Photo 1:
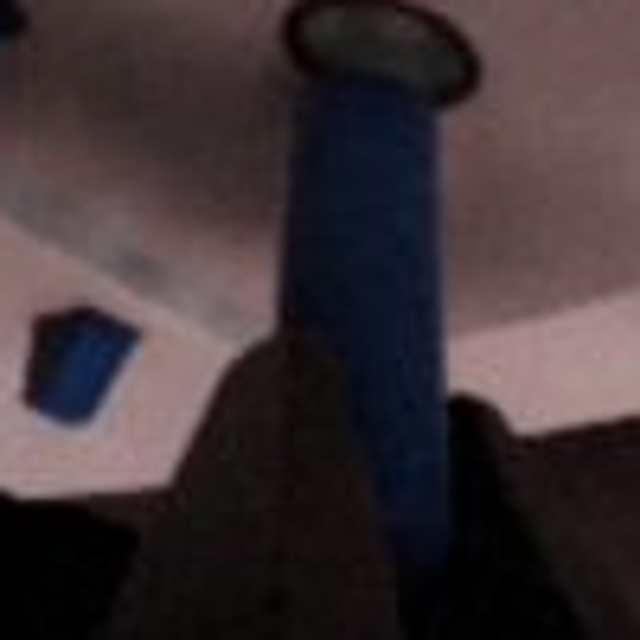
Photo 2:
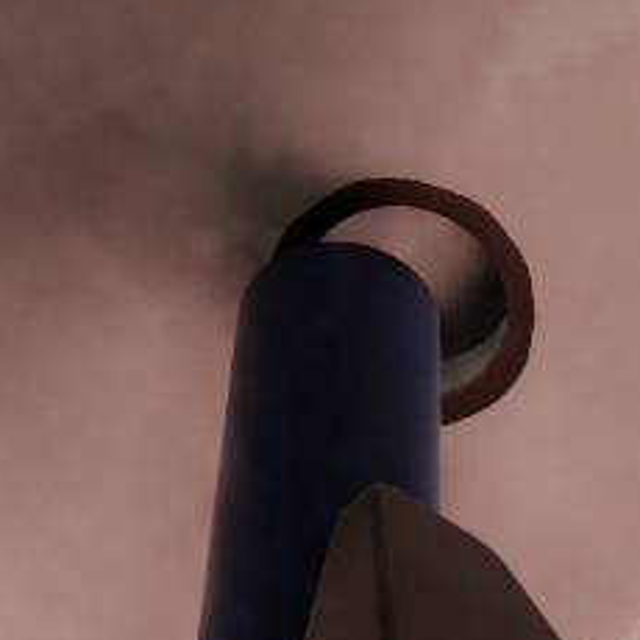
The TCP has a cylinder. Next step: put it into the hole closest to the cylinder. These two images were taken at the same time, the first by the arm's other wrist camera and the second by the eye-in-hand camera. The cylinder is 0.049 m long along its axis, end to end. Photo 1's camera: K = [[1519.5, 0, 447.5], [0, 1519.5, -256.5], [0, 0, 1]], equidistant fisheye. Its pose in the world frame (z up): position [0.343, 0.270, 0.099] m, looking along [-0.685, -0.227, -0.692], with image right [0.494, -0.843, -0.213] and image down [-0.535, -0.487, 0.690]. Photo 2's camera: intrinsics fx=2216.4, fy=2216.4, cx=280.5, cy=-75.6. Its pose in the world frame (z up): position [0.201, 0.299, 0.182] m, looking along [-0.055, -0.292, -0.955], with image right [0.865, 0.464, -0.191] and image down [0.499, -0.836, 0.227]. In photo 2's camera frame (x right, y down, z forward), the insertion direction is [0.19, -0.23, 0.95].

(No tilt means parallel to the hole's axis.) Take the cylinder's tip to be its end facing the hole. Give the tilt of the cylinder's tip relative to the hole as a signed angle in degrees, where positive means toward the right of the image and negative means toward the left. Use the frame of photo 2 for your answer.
-11°

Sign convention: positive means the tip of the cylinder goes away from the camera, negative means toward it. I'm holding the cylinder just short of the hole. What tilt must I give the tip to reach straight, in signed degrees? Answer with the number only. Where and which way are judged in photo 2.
10

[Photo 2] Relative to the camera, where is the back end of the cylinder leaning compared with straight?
Away from the camera
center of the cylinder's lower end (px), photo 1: (362, 116)
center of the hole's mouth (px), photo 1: (380, 54)
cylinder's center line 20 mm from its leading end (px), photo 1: (360, 277)
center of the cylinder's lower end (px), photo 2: (338, 321)
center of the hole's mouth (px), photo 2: (402, 305)
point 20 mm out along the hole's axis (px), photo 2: (364, 413)
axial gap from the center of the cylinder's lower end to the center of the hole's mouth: 5.4 mm
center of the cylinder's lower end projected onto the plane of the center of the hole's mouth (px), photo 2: (349, 295)
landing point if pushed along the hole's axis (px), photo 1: (374, 74)

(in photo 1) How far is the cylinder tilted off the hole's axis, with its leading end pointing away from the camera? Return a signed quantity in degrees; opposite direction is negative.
10

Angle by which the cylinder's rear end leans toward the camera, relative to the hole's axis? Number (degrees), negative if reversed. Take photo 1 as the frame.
10
